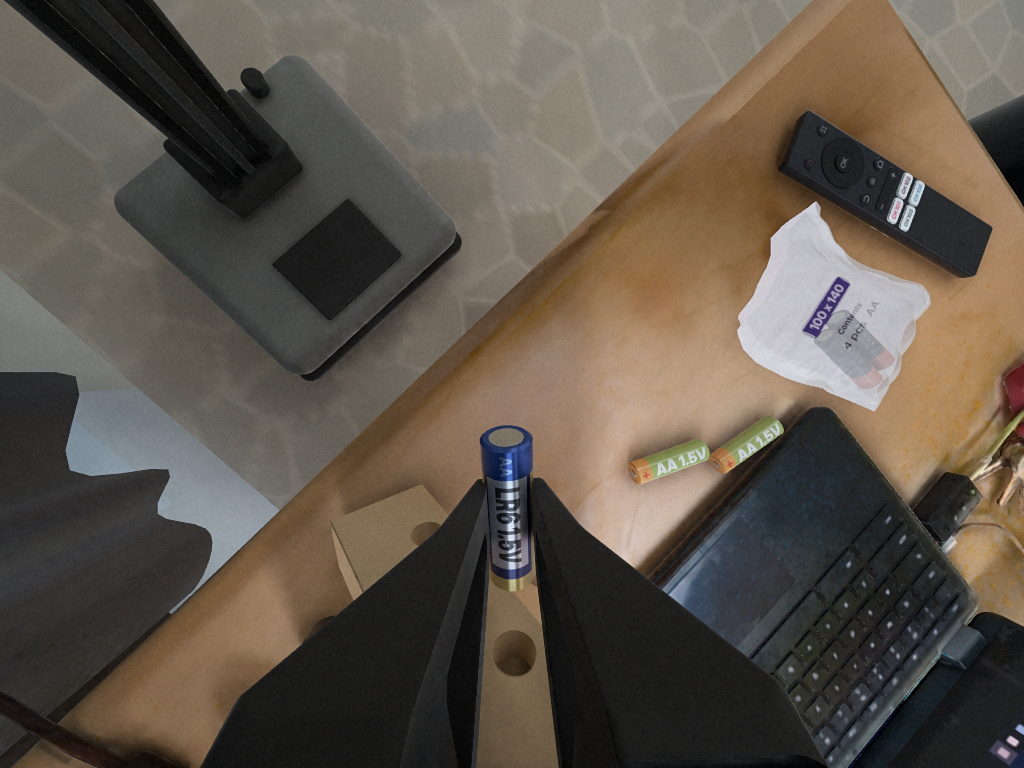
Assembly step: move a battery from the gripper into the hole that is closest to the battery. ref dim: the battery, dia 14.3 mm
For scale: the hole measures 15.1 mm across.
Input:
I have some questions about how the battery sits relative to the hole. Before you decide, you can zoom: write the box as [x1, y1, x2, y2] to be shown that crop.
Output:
[330, 290, 710, 670]
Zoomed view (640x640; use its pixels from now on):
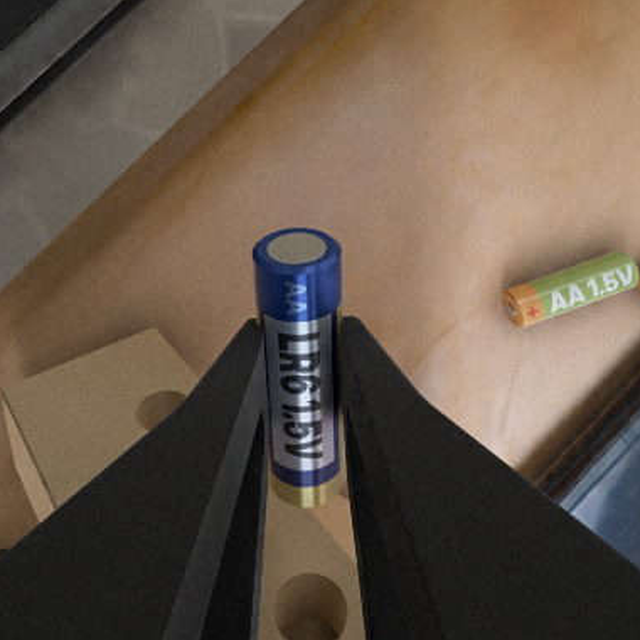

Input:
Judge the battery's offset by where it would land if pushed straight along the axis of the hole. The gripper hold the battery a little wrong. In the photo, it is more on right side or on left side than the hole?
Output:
Left side

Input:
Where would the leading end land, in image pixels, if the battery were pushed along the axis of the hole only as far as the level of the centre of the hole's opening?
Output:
[301, 586]

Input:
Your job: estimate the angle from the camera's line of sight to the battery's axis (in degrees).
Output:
41

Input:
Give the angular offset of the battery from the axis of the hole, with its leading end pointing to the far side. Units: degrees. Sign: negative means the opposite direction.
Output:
-1

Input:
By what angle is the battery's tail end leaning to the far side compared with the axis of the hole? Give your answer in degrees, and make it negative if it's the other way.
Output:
1

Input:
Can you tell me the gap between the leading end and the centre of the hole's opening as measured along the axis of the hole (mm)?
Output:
32

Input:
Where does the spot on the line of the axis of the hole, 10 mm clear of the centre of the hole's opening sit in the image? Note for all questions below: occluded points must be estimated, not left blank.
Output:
[312, 577]

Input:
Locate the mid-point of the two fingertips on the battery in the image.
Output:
[303, 345]

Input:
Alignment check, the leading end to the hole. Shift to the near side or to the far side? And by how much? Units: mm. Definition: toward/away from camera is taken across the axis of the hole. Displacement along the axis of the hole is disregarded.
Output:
4 mm to the near side

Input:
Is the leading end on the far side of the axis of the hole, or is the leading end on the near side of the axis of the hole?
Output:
far side

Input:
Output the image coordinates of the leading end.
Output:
[306, 478]

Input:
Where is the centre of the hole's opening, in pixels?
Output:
[310, 609]

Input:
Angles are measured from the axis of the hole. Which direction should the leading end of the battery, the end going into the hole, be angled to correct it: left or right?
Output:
left

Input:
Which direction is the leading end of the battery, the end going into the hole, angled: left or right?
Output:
right

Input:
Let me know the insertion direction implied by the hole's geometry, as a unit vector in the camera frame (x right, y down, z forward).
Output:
[-0.03, 0.91, 0.41]
